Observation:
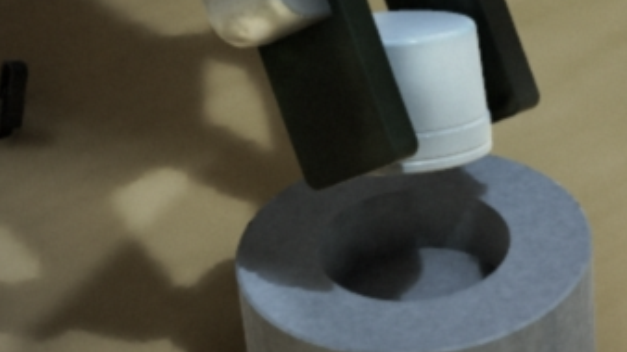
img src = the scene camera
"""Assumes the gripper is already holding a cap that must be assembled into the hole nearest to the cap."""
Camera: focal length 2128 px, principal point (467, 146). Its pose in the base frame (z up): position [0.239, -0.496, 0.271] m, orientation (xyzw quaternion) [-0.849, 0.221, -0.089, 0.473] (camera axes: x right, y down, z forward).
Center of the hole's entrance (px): (413, 242)
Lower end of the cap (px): (400, 152)
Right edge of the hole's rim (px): (510, 234)
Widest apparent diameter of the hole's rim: 195 px
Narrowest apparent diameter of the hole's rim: 111 px
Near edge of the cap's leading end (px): (403, 175)
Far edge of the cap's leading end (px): (397, 131)
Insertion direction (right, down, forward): [0.06, 0.84, 0.54]
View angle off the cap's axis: 76 degrees
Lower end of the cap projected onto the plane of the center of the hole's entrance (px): (409, 250)
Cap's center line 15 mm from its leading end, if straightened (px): (393, 80)
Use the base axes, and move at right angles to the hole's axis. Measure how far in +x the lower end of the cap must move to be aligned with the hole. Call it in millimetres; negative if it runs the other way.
1.7
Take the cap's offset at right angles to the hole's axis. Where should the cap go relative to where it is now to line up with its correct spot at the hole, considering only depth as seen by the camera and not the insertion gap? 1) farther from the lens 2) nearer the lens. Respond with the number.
1
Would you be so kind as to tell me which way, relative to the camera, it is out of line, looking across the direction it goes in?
Toward the camera
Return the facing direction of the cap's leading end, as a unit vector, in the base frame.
[-0.15, -0.29, -0.95]
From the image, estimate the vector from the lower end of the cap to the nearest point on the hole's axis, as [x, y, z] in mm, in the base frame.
[1.7, 1.7, 0.0]
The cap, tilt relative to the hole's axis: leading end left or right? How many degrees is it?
2 degrees left
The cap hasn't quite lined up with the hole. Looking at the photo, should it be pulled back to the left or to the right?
It should be pulled back to the right.
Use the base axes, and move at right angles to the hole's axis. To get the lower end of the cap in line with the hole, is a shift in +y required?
Yes
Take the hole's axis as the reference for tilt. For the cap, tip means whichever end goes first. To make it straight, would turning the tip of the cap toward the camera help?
No
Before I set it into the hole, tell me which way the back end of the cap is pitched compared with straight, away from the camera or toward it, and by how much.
Away from the camera by 19°
